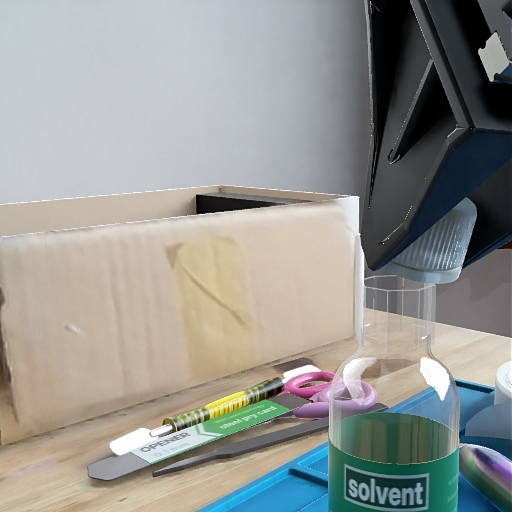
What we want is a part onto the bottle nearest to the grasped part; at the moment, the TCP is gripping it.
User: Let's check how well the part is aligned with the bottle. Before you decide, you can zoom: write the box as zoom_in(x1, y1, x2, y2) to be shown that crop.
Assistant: zoom_in(340, 180, 510, 350)
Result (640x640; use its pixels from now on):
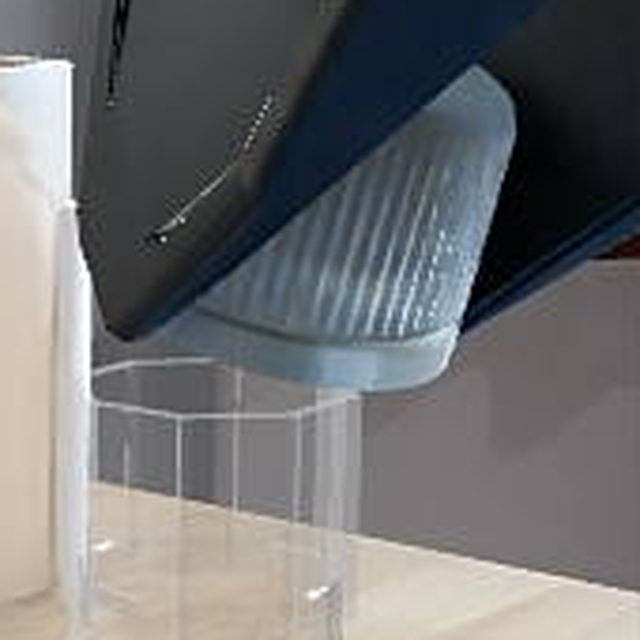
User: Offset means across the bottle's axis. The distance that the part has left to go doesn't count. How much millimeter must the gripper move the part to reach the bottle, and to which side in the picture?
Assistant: 5.0 mm to the left
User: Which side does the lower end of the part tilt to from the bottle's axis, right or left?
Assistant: left
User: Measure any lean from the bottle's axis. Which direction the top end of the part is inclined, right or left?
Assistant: It is inclined to the right.
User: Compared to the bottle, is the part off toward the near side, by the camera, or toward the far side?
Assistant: Toward the near side, 3.6 mm.
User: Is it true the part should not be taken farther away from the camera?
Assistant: No
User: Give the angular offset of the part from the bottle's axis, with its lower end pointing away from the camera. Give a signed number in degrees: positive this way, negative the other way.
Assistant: 10
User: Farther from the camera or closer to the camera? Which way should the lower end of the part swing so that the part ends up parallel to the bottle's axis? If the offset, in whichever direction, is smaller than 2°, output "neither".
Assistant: closer
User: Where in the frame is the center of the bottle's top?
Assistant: (209, 387)
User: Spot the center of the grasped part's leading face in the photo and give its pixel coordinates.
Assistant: (268, 310)
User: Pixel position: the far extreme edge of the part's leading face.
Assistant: (274, 251)
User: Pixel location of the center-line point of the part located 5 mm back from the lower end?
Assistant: (282, 257)
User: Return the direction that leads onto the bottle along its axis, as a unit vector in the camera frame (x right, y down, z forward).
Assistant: [0.01, 0.98, 0.18]
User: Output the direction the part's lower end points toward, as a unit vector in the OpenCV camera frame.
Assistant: [-0.18, 0.91, 0.38]
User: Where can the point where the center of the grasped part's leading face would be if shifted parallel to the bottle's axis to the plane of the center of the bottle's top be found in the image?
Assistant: (266, 397)
